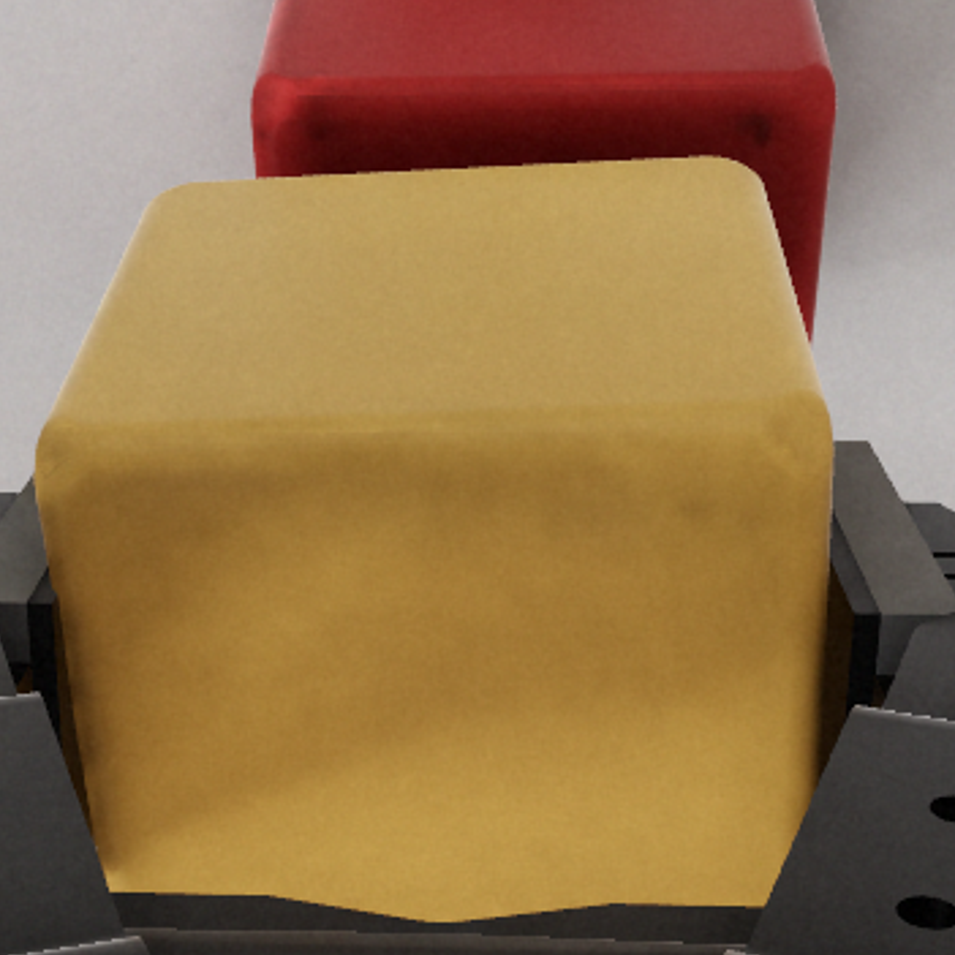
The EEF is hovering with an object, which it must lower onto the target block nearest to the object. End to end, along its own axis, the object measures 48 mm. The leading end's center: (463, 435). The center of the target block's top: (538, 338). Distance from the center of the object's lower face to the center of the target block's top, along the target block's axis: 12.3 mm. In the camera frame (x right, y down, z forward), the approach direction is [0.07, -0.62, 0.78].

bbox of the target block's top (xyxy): [248, 86, 840, 550]
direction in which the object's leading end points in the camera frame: [0.08, -0.49, 0.87]
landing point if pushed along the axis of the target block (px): (467, 355)
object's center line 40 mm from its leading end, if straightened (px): (448, 770)
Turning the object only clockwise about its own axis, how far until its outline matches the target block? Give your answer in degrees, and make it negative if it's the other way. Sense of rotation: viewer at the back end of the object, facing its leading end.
2.2
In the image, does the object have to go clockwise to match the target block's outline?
Yes.
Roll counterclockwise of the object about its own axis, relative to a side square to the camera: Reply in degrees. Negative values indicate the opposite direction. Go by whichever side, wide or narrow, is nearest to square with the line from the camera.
6.1
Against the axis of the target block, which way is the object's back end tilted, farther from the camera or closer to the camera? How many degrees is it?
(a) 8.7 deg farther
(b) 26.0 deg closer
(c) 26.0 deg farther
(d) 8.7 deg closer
d
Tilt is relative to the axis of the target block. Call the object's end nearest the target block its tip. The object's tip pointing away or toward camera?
away
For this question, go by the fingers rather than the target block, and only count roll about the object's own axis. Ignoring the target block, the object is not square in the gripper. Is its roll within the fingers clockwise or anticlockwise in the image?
Anticlockwise
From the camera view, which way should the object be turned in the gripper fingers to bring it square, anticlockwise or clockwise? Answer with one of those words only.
clockwise
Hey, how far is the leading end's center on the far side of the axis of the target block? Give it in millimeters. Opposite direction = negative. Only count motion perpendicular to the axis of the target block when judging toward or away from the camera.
1.8
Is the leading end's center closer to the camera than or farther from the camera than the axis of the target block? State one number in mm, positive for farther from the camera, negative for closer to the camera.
1.8
